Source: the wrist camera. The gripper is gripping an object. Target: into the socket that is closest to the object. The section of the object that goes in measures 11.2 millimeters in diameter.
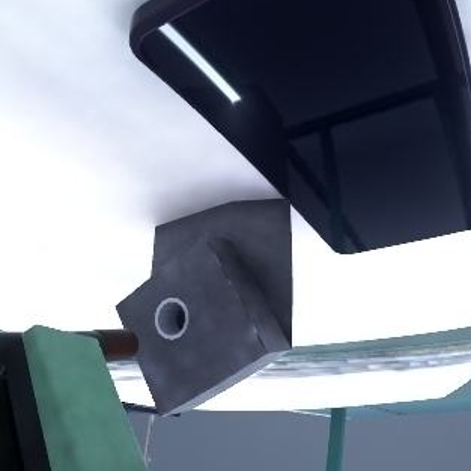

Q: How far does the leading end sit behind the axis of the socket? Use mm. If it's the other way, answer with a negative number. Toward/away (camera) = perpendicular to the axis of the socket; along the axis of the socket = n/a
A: -0.6
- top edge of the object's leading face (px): x=126, y=328
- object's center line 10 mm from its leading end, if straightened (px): x=106, y=344
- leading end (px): x=126, y=344
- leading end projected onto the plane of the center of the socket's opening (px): x=172, y=343
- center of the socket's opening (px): x=171, y=318
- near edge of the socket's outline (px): x=185, y=318
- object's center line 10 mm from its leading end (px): x=110, y=345
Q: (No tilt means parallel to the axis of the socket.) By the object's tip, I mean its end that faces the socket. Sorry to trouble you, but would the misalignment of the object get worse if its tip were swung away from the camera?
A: Yes
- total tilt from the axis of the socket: 10°
